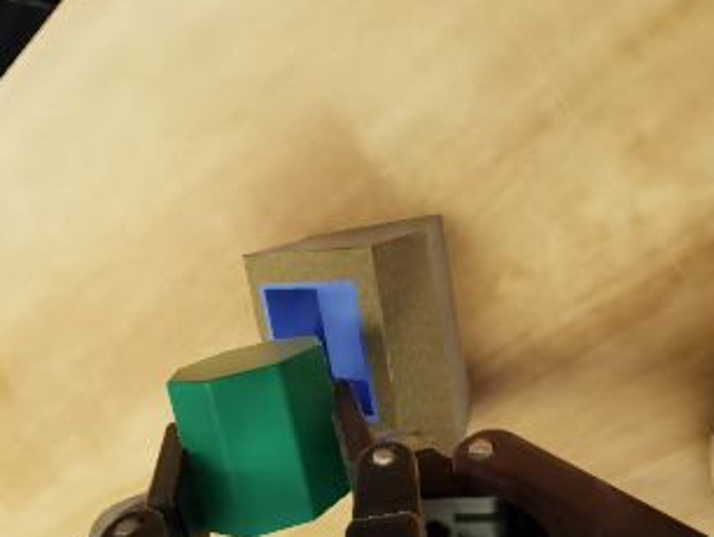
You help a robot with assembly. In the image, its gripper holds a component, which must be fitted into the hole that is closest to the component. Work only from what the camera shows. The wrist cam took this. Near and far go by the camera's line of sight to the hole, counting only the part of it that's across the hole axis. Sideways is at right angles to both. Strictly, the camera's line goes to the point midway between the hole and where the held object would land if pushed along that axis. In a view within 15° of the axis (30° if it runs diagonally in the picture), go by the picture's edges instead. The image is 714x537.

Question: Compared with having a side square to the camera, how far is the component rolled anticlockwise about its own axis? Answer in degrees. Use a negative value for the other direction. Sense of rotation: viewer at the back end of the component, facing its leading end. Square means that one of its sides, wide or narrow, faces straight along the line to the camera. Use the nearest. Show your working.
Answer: Across its leading end, its midline runs from [296, 336] to [327, 464]
Square to the camera, that would run from [280, 342] to [343, 462]
So it's rolled about 20° clockwise
Final answer: -20
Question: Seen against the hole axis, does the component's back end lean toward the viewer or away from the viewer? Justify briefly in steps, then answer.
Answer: Leading end at [311, 401]
30 mm back along its center line: [229, 446]
If it were straight, that would be at [223, 448]
The difference has a component of 6.3 px toward the viewer
At about 2.08 px/mm, that's 6.3 / 2.08 = 3.0 mm
Its back end leans asin(3.0 / 30) = 6° that way, so its leading end points away from the viewer
Final answer: toward
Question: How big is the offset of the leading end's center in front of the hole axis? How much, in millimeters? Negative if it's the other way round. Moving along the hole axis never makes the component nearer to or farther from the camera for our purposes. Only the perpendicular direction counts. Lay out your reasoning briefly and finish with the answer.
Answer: Leading end at [311, 401], hole at [315, 349]
Gap along the axis ≈ 15.9 mm
Pushed straight in, it lands at [350, 380]
Its miss has a component of 17.6 px toward the viewer
Scale that way ≈ 2.14 px/mm
Offset = 17.6 / 2.14 = 8.2 mm
Final answer: +8.2
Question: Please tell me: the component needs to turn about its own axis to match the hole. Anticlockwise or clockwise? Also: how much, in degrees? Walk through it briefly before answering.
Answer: Across its leading end, its midline runs from [296, 336] to [327, 464]
Matched to the hole, that would run from [300, 336] to [322, 464]
So it's rolled about 5° anticlockwise
Final answer: 5 degrees clockwise
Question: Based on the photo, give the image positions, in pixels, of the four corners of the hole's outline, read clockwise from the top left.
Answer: [263, 288], [350, 287], [373, 416], [286, 400]
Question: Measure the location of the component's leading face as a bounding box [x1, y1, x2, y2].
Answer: [273, 334, 352, 467]
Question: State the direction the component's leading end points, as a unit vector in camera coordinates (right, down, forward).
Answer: [0.58, -0.21, 0.79]
